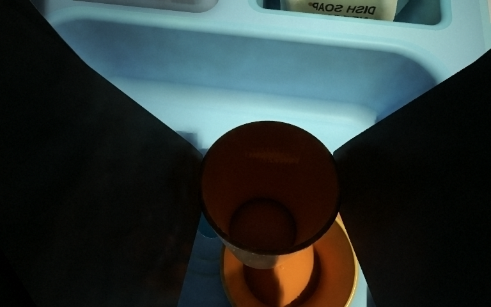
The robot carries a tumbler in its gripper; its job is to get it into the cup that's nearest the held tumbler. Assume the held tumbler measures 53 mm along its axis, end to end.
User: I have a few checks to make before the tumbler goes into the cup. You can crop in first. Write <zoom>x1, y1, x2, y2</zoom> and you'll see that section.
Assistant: <zoom>130, 7, 430, 307</zoom>
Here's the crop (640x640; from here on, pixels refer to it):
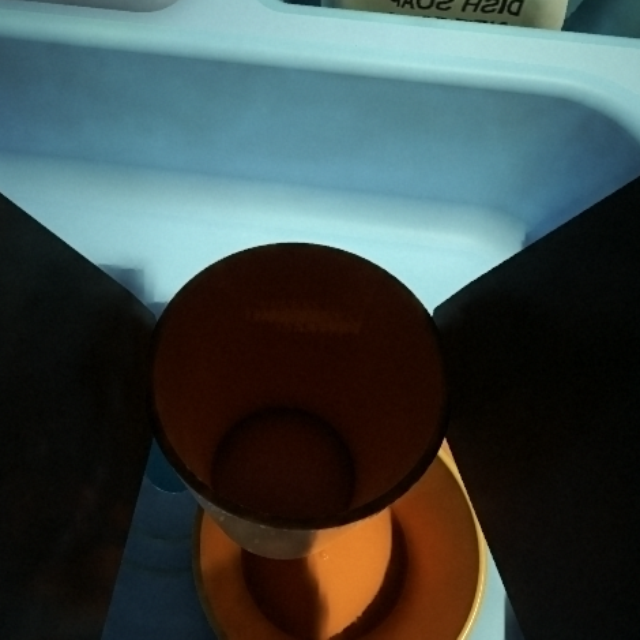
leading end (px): x=282, y=479
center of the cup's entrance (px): x=338, y=543
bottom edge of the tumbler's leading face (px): x=283, y=560
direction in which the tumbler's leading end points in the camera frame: [0.00, 0.47, 0.88]

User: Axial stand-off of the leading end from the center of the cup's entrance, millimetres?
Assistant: Unclear from nearly end-on: about 0 to 9 mm. A side view would settle it.
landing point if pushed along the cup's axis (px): x=281, y=484

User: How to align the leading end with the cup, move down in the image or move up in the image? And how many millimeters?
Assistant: down, 11.6 mm

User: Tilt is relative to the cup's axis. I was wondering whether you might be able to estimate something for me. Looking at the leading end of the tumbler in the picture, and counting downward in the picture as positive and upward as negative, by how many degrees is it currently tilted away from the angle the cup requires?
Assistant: +8°

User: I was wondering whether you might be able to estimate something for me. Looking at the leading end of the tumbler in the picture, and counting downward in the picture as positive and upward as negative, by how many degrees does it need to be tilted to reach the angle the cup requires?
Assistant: -8°

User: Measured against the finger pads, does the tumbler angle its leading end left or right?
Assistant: left

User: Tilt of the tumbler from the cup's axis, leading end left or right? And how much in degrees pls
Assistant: left, 1°
